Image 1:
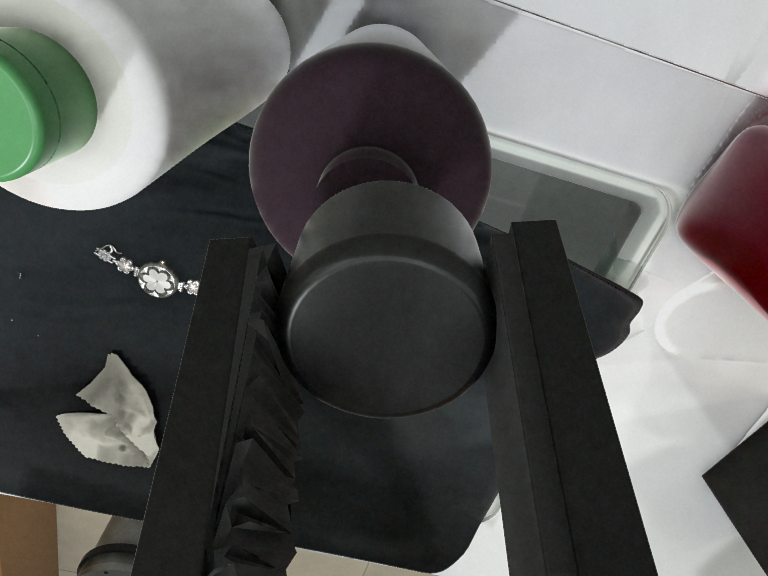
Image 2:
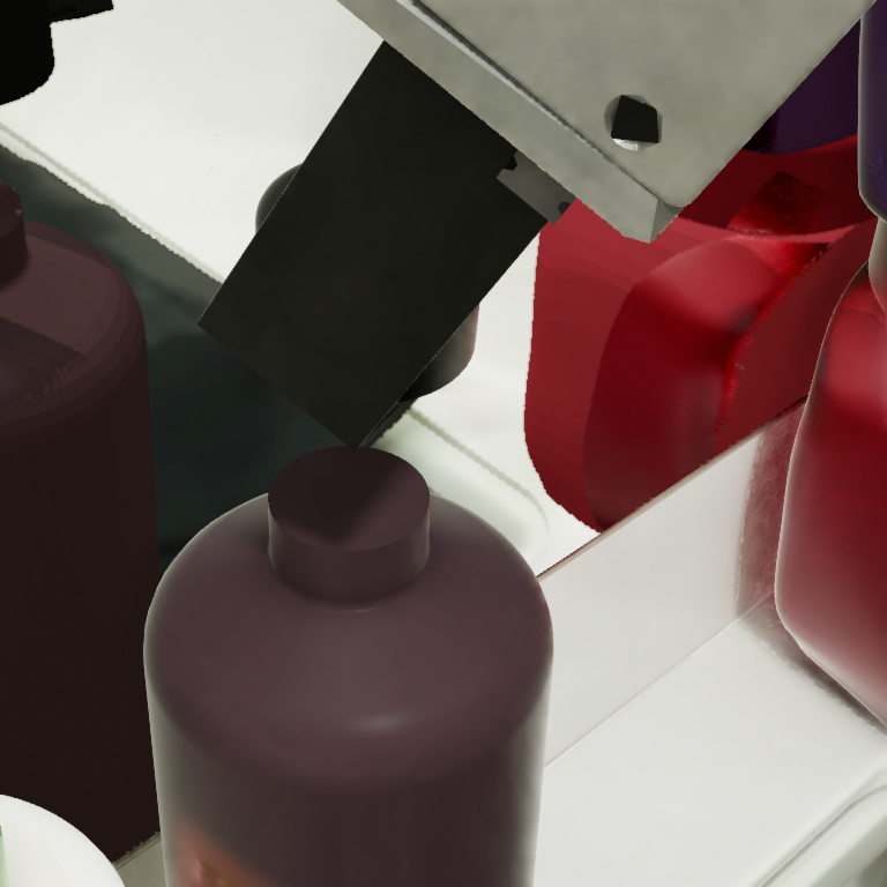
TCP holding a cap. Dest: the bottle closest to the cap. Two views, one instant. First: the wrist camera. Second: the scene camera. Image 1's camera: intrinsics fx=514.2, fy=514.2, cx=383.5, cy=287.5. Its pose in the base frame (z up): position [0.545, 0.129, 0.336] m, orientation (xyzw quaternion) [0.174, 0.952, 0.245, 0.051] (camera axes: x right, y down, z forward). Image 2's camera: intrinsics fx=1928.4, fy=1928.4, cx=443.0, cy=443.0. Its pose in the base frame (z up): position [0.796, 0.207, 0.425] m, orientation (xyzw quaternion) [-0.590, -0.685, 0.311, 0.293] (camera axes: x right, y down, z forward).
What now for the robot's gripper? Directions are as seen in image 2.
Swing the cap's rear end 2° left, pivoting on its leading end. Shift the cap 2.3 mm left and 4.6 mm closer to the camera. Then push it straight on.
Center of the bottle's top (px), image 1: (366, 213)
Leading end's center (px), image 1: (387, 266)
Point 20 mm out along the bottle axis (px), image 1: (362, 248)
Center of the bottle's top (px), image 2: (349, 496)
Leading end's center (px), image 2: (364, 334)
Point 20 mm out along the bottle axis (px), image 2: (349, 398)
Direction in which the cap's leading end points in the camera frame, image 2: [-0.08, 0.75, 0.65]
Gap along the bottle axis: 28.8 mm
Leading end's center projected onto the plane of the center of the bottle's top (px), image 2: (363, 477)
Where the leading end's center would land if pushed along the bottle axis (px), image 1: (388, 212)
